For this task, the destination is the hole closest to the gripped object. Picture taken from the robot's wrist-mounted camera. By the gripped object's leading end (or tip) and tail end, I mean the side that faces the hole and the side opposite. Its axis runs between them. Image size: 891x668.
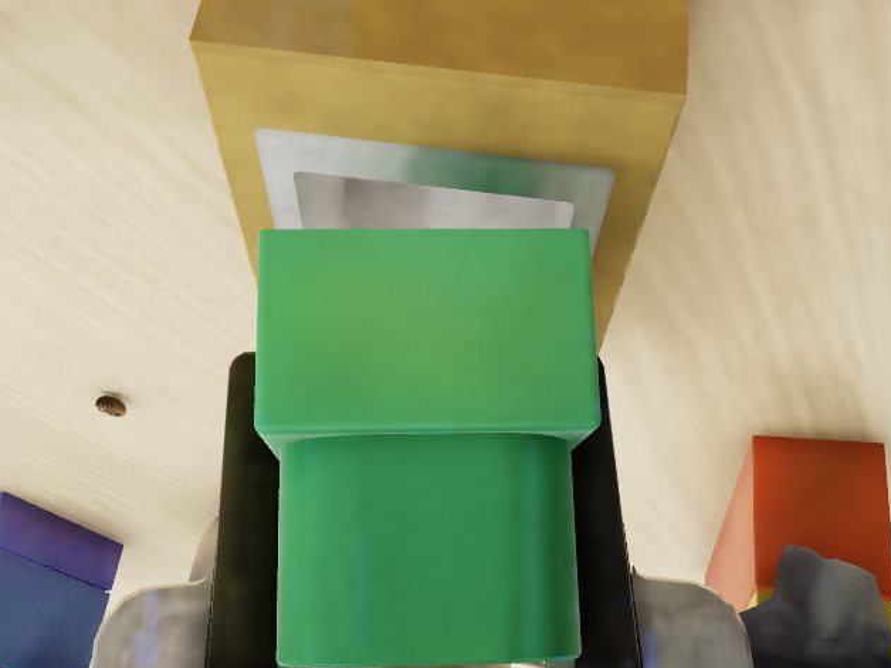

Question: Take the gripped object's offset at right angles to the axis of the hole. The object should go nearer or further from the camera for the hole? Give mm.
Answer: Further, 19.5 mm.
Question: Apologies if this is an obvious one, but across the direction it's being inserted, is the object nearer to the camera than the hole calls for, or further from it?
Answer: nearer
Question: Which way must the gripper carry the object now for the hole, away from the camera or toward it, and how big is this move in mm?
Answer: Away from the camera, 19.5 mm.
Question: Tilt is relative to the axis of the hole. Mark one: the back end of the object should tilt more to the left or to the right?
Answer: left
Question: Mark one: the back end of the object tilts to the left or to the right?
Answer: right
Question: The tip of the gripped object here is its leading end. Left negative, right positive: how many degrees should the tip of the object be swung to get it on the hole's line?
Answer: 9°
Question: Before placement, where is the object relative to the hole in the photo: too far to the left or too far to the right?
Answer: It's too far to the left.
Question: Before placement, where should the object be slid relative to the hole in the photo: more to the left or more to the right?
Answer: It should be slid more to the right.
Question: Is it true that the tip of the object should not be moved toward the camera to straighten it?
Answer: Yes
